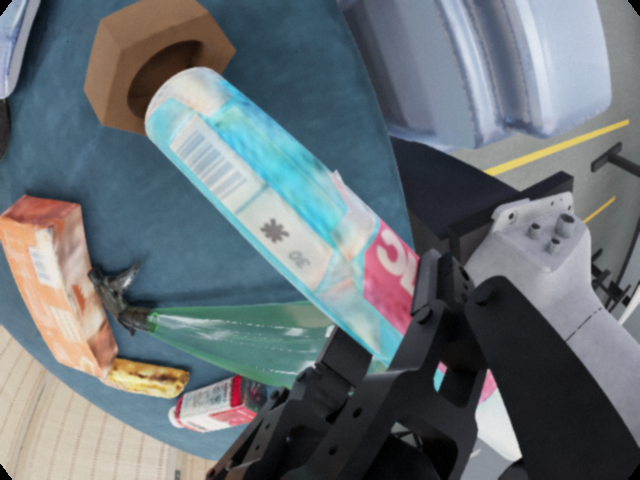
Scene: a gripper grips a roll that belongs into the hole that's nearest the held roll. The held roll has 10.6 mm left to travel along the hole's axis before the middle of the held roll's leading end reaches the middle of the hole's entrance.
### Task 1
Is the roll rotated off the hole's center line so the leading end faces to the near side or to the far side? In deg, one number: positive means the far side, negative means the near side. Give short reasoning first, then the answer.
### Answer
If it were straight, the roll would be seen about 56° from end-on
It's seen about 49° from end-on
Its back end leans 56 - 49 = 7° to the near side, so its leading end points to the far side
Answer: 7
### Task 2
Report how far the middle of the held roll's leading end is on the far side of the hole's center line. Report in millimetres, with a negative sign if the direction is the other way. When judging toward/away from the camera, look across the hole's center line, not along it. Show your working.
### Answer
Leading end at (181, 104), hole at (171, 81)
Gap along the axis ≈ 10.6 mm
Pushed straight in, it lands at (172, 92)
Its miss has a component of 8.7 px to the far side
Scale that way ≈ 1.12 px/mm
Offset = 8.7 / 1.12 = 7.8 mm
Answer: 7.8
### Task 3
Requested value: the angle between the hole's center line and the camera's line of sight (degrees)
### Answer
50
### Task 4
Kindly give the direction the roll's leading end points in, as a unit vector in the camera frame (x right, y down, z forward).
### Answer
[-0.72, -0.69, 0.00]
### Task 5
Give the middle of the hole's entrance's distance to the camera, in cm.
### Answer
14.7 cm
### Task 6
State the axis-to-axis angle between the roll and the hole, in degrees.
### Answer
9
